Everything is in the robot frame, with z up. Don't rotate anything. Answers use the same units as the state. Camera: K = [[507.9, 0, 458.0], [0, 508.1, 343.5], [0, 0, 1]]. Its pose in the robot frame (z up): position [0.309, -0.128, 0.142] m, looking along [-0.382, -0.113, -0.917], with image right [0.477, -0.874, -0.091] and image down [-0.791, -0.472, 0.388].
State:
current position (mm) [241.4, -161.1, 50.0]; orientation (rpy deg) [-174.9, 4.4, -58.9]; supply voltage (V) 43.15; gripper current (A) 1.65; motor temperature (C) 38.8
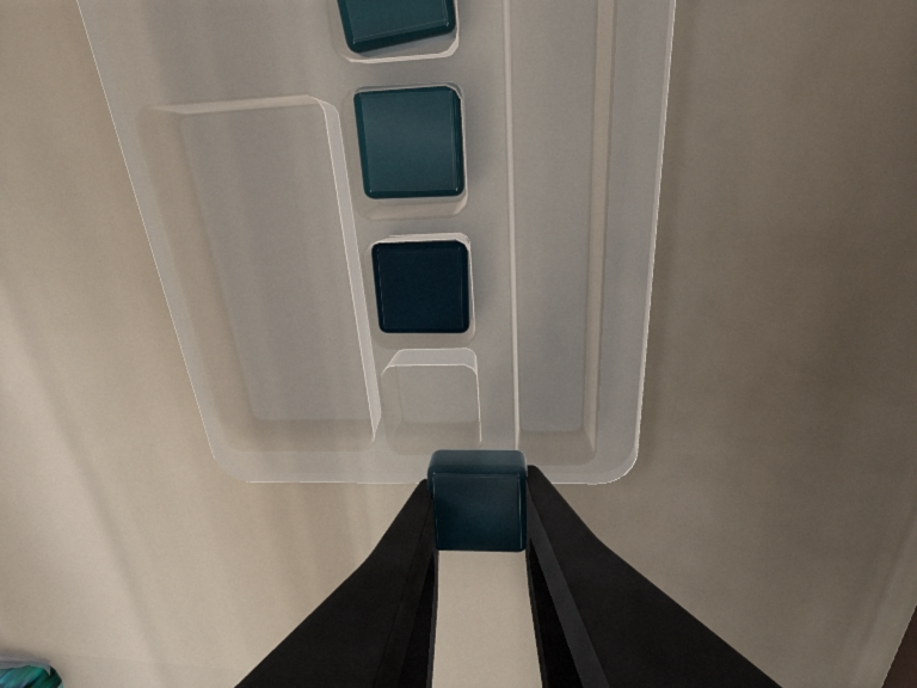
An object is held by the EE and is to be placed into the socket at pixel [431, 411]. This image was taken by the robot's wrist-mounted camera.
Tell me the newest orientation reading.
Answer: [-174.9, 4.4, -58.9]
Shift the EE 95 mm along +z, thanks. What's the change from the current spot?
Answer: [0.0, 0.0, 95.0]
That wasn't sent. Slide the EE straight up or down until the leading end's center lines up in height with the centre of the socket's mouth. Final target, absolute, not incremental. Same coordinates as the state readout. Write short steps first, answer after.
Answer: Now at [241.4, -161.1, 50.0]
Move by [0.0, 0.0, -8.4]
x: 241.4 + 0.0 = 241.4
y: -161.1 + 0.0 = -161.1
z: 50.0 - 8.4 = 41.6
Final answer: [241.4, -161.1, 41.6]
